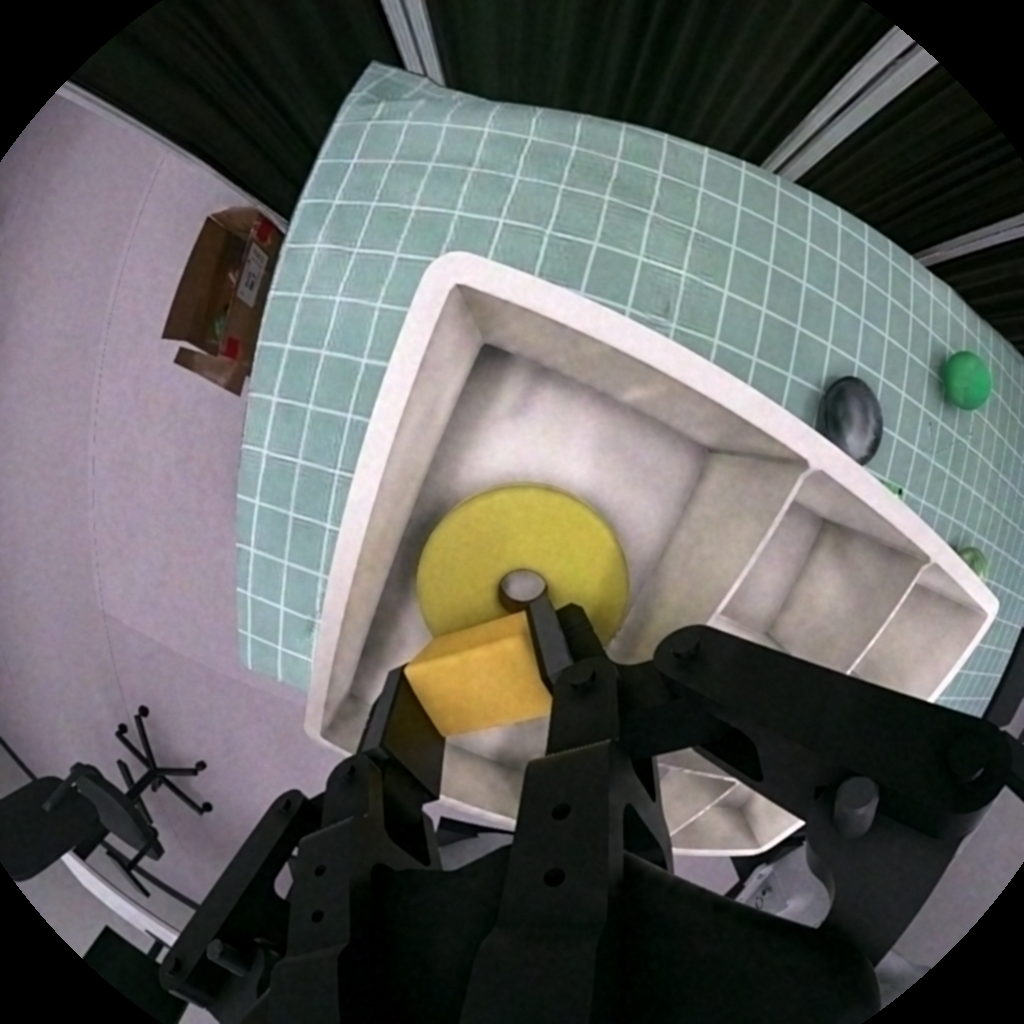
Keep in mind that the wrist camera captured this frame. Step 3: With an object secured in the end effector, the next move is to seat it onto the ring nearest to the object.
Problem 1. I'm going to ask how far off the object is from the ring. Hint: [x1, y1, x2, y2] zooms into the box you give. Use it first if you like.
[210, 390, 680, 860]
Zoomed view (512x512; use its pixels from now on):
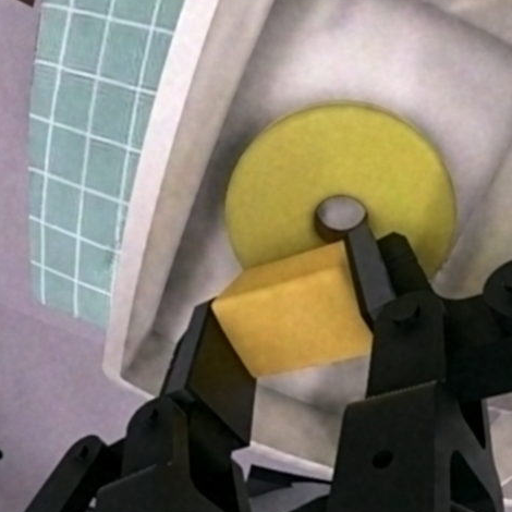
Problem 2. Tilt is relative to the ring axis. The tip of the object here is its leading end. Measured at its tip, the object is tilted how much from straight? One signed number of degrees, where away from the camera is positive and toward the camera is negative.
+3°
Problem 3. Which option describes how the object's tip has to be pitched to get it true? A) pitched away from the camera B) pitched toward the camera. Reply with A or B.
B
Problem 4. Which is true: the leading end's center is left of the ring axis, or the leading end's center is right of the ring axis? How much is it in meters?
0.006 m left
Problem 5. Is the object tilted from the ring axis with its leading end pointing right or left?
Right
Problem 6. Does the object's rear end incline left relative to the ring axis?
Yes
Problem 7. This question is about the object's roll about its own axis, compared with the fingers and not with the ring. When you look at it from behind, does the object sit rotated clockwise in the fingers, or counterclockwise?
clockwise
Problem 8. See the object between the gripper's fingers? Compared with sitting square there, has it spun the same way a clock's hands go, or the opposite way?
It has spun the same way as a clock's hands, by 6°.
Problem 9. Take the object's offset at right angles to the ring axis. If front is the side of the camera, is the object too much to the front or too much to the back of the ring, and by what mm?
Too much to the back, 20 mm.
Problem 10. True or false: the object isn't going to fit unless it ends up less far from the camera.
True
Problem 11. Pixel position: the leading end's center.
(311, 291)
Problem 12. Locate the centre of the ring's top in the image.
(340, 225)
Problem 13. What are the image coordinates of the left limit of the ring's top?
(225, 212)
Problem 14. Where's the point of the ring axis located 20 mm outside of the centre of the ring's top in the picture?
(339, 257)
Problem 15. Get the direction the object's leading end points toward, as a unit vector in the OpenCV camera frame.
[0.19, -0.11, 0.98]
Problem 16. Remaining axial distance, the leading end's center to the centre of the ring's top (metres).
0.004 m
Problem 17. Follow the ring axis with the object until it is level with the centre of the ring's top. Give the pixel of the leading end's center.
(312, 285)
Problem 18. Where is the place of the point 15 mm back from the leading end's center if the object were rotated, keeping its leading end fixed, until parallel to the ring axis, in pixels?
(306, 320)
